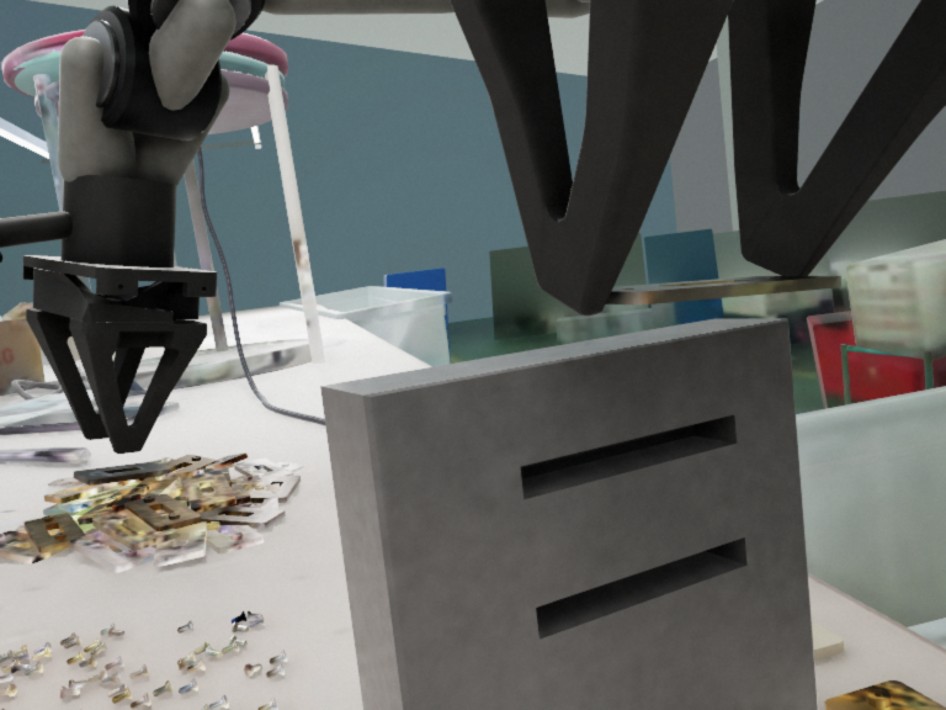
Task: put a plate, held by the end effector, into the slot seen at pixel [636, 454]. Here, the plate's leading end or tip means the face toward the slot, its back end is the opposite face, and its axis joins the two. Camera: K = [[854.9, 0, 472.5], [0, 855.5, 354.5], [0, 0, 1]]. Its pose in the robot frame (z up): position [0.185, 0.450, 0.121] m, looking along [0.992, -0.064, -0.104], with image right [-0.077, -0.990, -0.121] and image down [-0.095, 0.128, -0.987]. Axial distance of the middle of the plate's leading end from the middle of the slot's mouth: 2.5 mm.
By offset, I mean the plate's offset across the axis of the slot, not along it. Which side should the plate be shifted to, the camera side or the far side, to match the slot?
The camera side, 1 mm.

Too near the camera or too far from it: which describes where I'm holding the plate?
Too far from it.

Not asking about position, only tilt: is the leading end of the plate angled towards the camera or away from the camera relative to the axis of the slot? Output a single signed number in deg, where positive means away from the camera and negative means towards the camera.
-1

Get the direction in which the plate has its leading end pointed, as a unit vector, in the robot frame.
[0.91, 0.42, 0.04]

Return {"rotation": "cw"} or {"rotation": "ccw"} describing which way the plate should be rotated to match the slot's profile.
{"rotation": "ccw"}

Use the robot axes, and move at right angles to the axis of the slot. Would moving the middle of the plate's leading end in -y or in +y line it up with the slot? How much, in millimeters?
8 mm +y

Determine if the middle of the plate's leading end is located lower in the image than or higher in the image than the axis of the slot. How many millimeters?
31 mm higher

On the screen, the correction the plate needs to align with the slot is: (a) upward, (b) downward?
(b) downward

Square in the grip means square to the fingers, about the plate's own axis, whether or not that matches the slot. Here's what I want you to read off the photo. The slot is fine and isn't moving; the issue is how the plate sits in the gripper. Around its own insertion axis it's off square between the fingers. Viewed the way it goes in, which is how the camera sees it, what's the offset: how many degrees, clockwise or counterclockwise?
4 degrees clockwise

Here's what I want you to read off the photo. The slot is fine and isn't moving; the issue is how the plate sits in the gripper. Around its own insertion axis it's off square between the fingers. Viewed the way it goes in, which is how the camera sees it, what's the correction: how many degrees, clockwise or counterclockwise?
4 degrees counterclockwise

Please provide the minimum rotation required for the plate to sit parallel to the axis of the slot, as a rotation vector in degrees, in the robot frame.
[-1, 2, -1]

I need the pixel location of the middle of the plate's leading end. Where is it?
(664, 288)

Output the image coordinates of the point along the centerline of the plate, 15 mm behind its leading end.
(725, 289)

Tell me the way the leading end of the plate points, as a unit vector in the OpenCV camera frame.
[-0.49, -0.07, 0.87]

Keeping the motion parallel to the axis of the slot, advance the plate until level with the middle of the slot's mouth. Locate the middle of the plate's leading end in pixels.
(655, 289)

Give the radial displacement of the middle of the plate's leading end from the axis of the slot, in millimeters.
31
